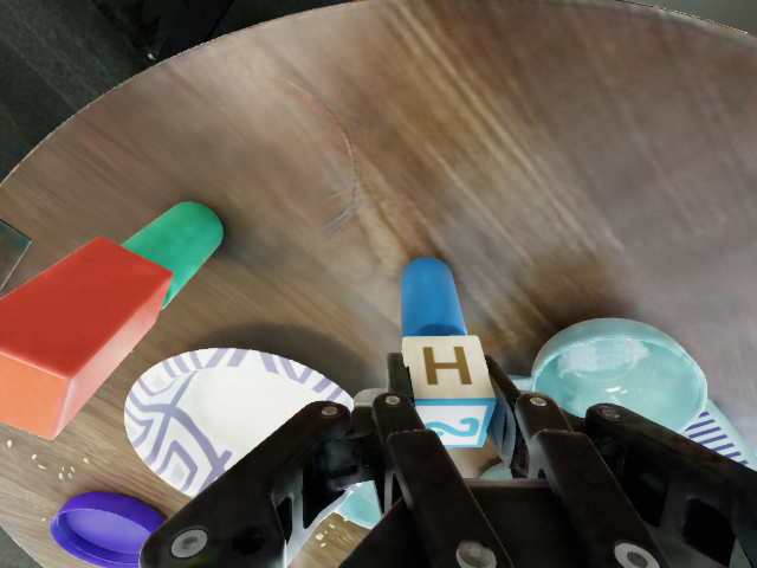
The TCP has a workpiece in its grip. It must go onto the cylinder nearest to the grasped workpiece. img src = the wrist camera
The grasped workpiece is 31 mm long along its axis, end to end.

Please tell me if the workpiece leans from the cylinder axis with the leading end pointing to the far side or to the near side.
near side

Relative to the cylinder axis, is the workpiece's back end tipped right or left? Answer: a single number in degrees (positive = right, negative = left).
1

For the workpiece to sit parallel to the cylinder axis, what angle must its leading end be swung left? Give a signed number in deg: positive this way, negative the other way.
-1

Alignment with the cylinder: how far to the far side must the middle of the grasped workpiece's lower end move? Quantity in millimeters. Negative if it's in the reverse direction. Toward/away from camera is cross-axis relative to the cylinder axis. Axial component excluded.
0.1

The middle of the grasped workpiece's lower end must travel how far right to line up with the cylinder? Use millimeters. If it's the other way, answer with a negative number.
0.0

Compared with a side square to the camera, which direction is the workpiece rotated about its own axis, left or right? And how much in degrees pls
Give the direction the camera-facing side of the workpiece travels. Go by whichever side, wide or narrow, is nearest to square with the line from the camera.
11° right

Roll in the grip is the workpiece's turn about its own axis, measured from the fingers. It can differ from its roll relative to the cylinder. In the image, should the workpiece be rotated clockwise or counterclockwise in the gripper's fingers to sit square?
clockwise

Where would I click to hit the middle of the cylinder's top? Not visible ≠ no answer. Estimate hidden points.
(435, 350)

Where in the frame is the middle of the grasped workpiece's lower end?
(436, 359)

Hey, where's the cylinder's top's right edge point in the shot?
(470, 346)

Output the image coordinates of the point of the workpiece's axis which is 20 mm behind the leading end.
(443, 400)

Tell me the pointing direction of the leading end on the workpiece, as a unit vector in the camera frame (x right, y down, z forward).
[-0.02, -0.62, 0.79]

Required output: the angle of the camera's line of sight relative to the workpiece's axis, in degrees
49

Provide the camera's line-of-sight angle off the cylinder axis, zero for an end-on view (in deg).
40

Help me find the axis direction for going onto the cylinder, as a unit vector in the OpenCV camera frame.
[0.03, -0.51, 0.86]

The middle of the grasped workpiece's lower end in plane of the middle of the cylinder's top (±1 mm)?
no

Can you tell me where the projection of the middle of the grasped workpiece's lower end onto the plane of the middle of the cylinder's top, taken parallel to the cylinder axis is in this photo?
(435, 350)
